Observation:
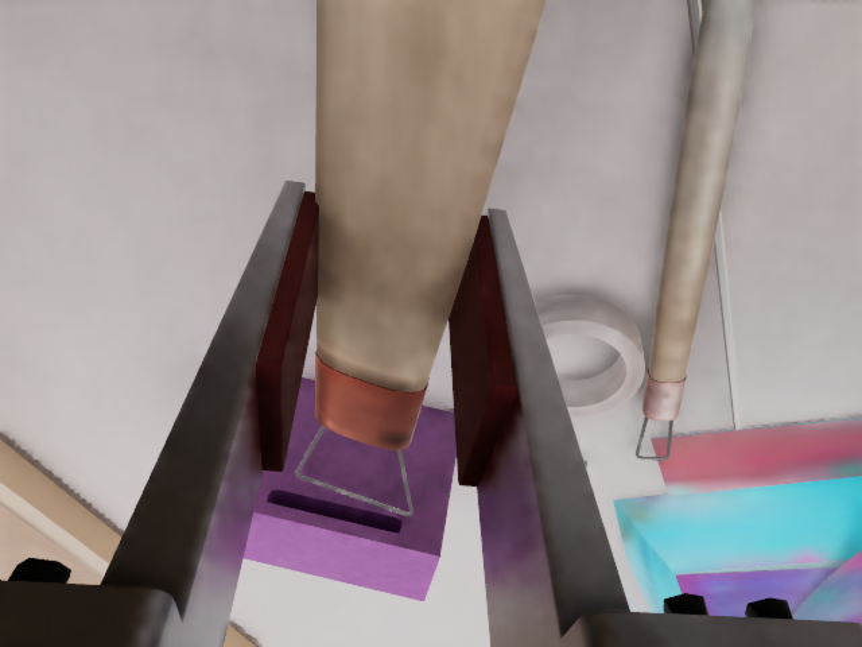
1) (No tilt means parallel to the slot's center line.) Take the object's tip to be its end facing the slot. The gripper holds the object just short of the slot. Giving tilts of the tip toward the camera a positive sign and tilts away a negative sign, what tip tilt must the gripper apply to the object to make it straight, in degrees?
+9°

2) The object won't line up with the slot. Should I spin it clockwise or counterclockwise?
Spin it 5° counterclockwise.

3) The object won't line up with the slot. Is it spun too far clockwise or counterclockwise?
It's spun 5° too far clockwise.

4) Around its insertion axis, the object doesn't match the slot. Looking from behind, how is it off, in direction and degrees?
Clockwise by 5°

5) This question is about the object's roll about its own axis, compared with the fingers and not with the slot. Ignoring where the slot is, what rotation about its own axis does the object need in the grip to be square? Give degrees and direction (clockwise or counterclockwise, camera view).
16° counterclockwise

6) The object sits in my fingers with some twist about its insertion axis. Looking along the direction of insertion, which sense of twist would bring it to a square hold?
Counterclockwise

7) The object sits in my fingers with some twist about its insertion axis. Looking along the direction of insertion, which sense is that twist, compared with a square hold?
Clockwise

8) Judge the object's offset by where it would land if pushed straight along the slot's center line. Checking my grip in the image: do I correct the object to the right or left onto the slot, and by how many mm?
Left, 5.7 mm

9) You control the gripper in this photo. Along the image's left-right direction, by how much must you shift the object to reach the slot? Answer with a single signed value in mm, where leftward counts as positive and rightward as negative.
+5.7 mm

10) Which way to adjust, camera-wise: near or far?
Near.

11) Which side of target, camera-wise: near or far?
Far.

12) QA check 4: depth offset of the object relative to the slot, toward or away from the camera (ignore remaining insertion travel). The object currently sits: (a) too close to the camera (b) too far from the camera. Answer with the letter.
b
